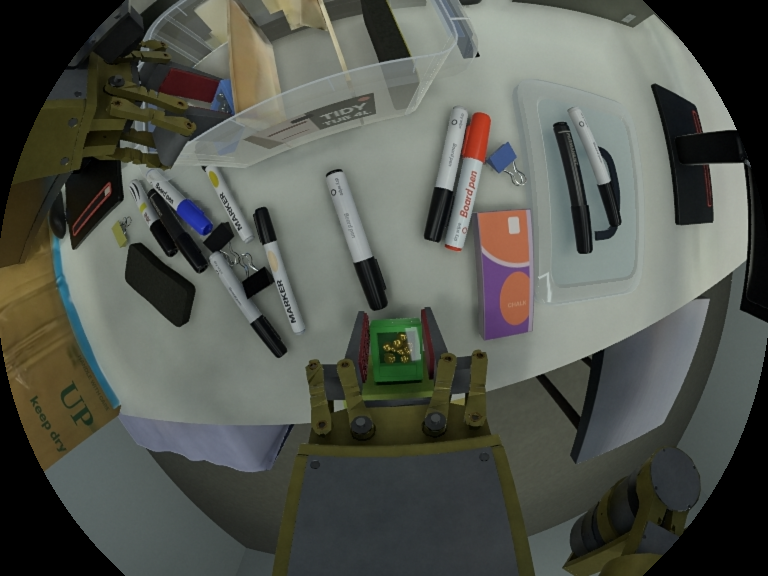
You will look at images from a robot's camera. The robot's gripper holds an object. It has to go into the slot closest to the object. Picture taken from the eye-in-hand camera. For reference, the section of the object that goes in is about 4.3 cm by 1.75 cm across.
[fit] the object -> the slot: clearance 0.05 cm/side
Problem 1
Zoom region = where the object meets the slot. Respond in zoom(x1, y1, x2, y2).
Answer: zoom(360, 310, 470, 420)
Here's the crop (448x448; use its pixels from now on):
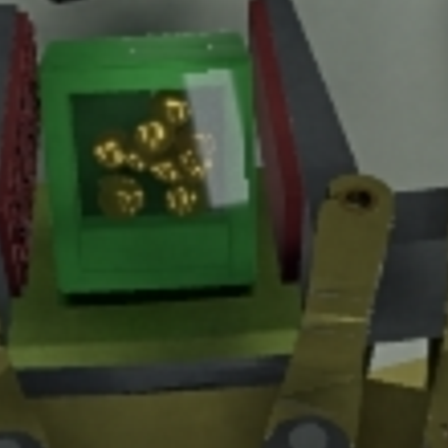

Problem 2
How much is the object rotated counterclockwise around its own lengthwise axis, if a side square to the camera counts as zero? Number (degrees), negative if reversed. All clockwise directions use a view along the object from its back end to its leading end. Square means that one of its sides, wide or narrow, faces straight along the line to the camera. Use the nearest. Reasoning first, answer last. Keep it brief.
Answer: Across its leading end, its midline runs from (60, 273) to (252, 265)
Square to the camera, that would run from (60, 274) to (252, 263)
So it's rolled about 1° clockwise
Final answer: -1

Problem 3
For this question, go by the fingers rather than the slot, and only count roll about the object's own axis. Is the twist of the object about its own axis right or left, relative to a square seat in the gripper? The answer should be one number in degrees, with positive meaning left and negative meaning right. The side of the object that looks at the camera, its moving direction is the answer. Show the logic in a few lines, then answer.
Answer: Across its leading end, its midline runs from (60, 273) to (252, 265)
Square in the fingers, that would run from (60, 274) to (252, 264)
So it's rolled about 1° left
Final answer: 1

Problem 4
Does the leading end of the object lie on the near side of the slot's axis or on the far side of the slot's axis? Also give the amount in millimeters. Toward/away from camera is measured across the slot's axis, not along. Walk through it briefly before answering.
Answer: Leading end at (156, 270), slot at (158, 279)
Gap along the axis ≈ 0.9 mm
Pushed straight in, it lands at (156, 273)
Its miss has a component of 5.6 px to the far side
Scale that way ≈ 2.48 px/mm
Offset = 5.6 / 2.48 = 2.3 mm
Final answer: far side, 2.3 mm
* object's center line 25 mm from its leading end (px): (151, 173)
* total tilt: 1 deg
